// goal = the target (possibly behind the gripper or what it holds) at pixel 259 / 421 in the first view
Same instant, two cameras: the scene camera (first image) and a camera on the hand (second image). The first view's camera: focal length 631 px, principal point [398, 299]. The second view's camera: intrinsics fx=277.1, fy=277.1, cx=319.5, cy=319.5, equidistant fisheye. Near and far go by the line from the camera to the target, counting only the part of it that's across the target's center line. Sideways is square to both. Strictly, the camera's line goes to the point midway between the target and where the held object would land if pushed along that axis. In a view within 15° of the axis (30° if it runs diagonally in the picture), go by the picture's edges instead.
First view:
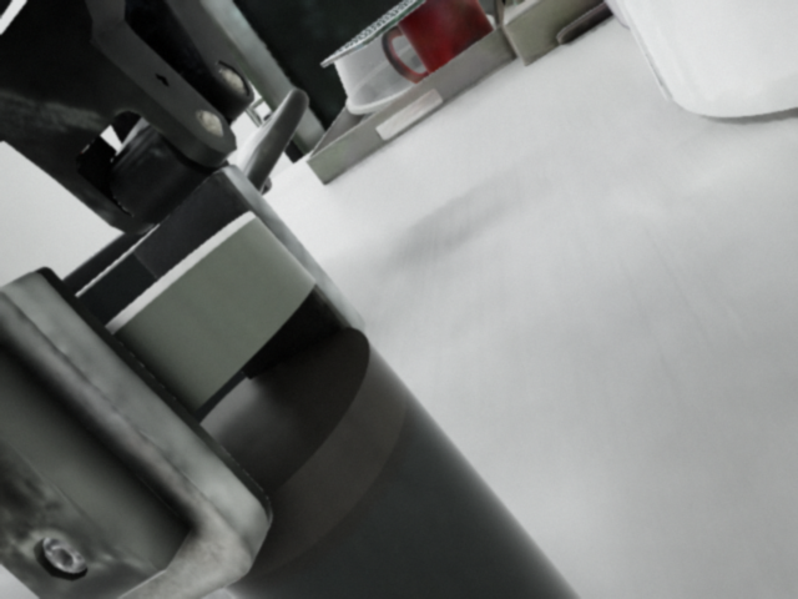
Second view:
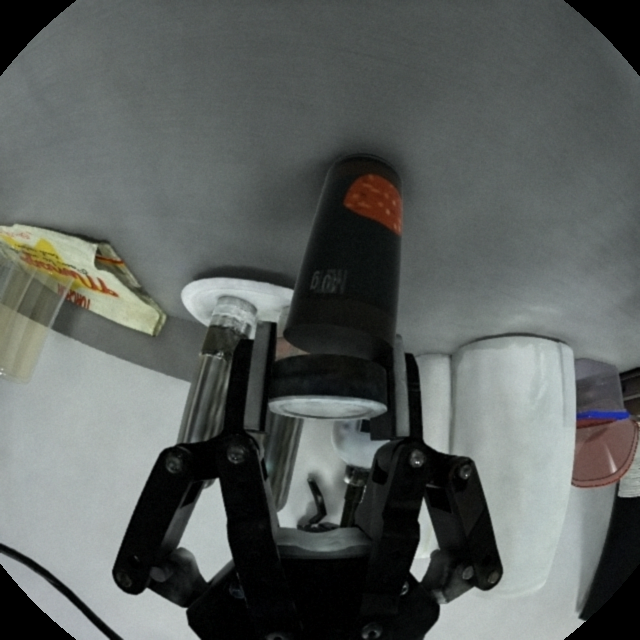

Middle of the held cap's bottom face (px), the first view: [207, 376]
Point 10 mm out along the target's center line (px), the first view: [214, 374]
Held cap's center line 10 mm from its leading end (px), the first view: [155, 324]
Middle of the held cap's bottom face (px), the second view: [327, 375]
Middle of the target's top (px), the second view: [337, 346]
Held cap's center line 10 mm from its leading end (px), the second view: [326, 403]
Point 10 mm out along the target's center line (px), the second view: [332, 373]
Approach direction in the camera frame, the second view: [0.19, -0.91, 0.37]
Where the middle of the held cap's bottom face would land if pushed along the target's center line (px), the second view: [332, 345]
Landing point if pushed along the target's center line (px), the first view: [258, 428]
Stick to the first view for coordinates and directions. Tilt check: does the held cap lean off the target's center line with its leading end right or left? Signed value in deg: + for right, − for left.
0
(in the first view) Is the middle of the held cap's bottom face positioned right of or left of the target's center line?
Left
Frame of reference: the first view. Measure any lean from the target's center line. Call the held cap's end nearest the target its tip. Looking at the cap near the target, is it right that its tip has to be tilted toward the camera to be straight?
No
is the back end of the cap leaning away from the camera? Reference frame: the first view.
yes
